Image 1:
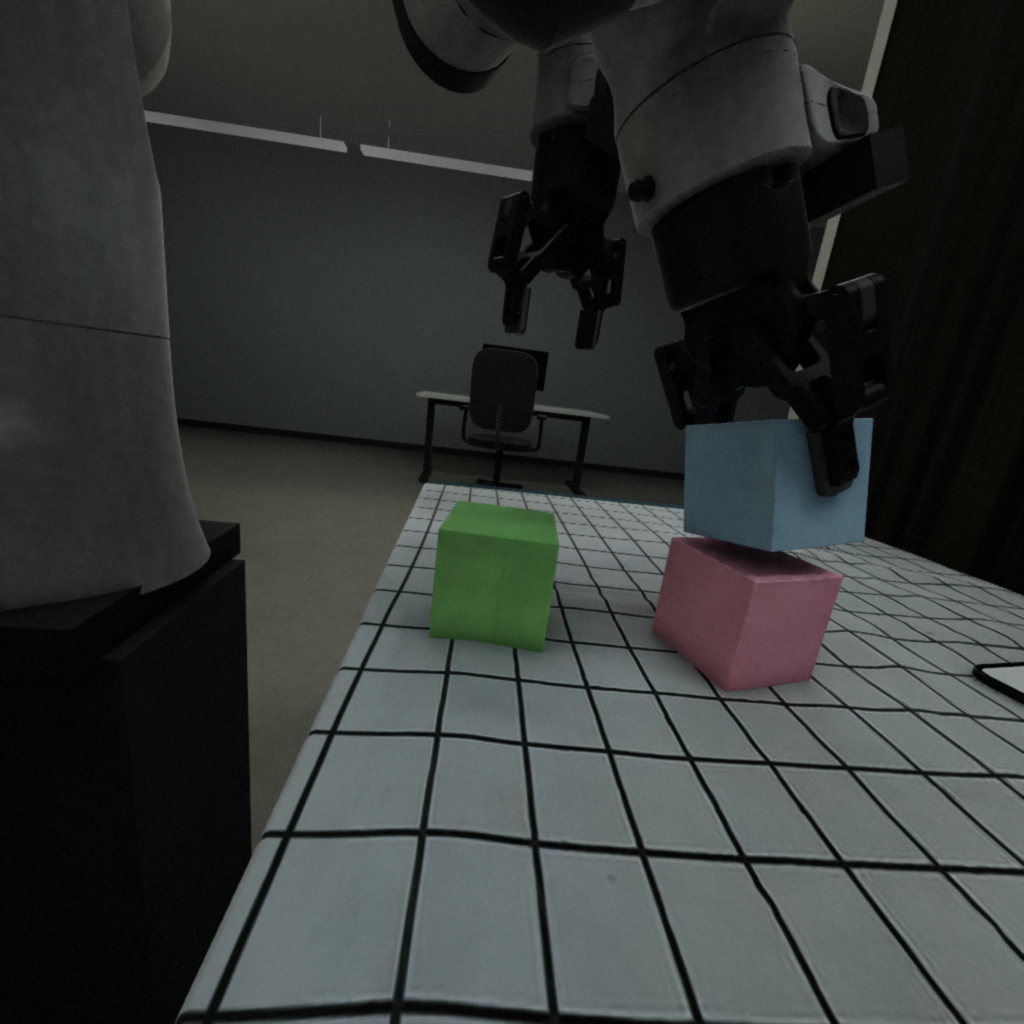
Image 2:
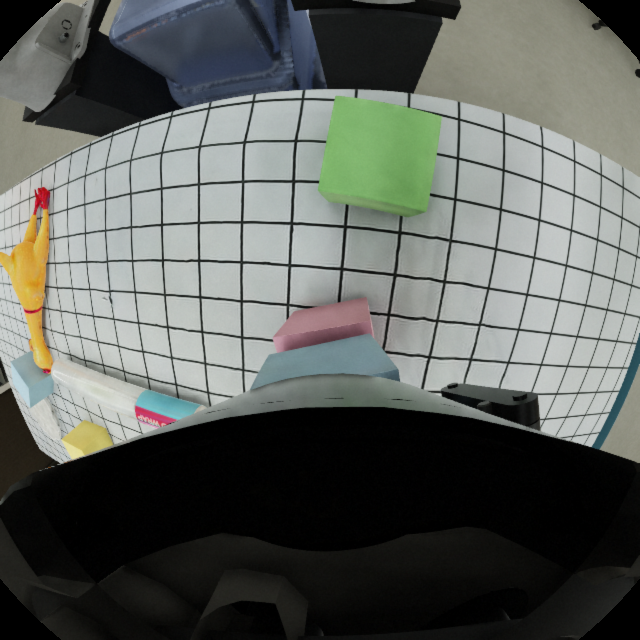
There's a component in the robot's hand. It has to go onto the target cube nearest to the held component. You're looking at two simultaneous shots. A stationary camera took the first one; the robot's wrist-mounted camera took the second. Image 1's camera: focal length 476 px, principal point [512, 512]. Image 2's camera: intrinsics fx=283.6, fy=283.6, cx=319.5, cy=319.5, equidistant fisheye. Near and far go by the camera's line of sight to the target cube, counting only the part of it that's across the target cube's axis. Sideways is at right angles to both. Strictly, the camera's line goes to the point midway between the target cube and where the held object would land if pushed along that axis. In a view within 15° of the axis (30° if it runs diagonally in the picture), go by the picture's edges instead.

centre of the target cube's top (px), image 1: [752, 555]
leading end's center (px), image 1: [767, 537]
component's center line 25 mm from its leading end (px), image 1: [769, 497]
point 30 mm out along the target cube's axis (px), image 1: [764, 509]
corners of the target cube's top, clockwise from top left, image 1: [670, 536], [749, 537], [845, 577], [756, 580]
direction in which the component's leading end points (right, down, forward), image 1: [0.03, 0.99, 0.14]
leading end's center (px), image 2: [329, 391]
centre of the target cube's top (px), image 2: [330, 373]
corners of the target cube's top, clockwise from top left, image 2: [271, 337], [370, 320], [384, 405], [296, 416]
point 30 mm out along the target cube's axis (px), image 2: [325, 395]
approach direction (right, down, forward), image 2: [0.13, -0.31, 0.94]
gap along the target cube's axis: 12.8 mm
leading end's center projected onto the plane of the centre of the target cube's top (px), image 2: [330, 382]
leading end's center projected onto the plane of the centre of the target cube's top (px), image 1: [762, 556]
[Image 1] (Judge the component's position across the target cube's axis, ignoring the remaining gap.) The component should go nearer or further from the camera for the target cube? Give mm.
Nearer, 4.8 mm.
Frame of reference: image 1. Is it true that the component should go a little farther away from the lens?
No
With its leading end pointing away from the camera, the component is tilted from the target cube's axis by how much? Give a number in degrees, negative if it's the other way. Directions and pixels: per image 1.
-1
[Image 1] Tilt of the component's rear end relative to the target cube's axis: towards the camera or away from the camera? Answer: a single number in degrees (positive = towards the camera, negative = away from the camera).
-1
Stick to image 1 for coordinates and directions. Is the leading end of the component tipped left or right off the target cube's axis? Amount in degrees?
11° right
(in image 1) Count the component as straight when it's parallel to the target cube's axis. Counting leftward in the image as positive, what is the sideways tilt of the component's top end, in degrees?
11°
